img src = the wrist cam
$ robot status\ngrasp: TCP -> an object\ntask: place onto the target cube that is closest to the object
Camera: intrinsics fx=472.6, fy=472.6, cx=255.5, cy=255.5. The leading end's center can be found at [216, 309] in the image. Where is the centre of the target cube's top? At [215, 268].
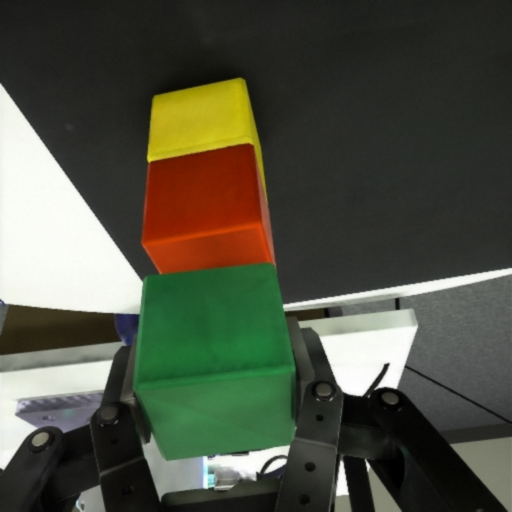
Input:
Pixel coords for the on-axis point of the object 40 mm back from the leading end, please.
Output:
[220, 394]

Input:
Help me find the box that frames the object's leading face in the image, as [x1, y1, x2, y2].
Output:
[143, 259, 276, 352]

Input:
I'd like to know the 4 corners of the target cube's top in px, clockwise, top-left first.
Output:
[141, 244], [260, 224], [277, 288], [177, 304]

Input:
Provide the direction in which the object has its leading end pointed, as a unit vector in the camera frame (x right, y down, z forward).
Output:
[-0.10, -0.66, 0.74]

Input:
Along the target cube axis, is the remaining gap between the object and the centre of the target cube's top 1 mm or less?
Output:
no

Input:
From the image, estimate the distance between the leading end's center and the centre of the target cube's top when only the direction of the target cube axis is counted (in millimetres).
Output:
20.2 mm

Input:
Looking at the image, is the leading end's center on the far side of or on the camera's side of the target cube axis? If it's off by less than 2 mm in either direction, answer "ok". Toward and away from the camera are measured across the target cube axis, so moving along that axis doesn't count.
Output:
ok

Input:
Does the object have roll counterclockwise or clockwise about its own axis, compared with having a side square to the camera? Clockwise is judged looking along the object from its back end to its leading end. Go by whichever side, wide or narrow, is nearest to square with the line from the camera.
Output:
counterclockwise

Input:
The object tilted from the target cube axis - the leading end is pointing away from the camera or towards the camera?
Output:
away

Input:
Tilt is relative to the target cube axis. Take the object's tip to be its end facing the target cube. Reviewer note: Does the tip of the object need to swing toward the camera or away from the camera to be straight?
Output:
The tip needs to swing 12° toward the camera.

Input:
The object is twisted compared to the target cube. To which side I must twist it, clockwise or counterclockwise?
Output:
Counterclockwise

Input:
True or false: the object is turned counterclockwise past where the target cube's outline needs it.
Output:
False
